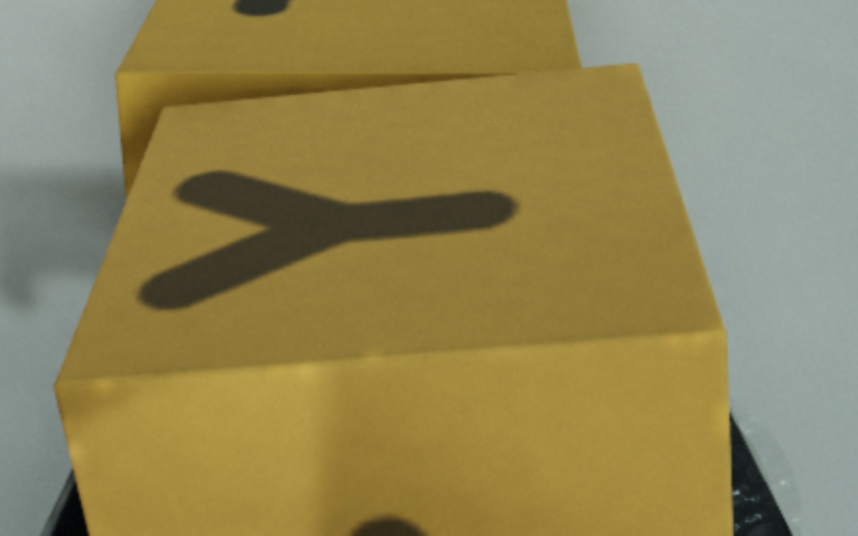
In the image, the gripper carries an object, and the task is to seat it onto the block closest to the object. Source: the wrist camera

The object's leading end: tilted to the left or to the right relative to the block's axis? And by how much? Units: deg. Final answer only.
1° left

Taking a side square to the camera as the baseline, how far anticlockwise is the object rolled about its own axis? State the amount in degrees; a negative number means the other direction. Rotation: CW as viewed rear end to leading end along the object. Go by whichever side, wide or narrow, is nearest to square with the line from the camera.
+6

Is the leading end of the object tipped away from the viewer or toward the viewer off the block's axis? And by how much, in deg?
1° toward

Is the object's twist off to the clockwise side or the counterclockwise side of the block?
counterclockwise

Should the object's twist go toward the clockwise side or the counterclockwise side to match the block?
clockwise

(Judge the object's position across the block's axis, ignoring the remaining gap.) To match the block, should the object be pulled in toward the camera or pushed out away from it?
Pushed out

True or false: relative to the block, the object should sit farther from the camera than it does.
True

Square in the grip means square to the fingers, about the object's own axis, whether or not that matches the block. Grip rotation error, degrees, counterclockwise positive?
+5°

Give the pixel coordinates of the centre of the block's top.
(352, 280)

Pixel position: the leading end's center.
(422, 289)

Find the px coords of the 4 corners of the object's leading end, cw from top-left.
(161, 105), (639, 60), (660, 456), (234, 487)

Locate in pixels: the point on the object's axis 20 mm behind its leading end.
(421, 399)

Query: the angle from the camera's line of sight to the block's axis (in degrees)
30

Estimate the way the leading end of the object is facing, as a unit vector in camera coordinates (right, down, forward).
[0.04, -0.39, 0.92]

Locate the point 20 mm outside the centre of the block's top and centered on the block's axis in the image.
(339, 383)

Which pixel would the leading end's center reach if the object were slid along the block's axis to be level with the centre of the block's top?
(422, 280)
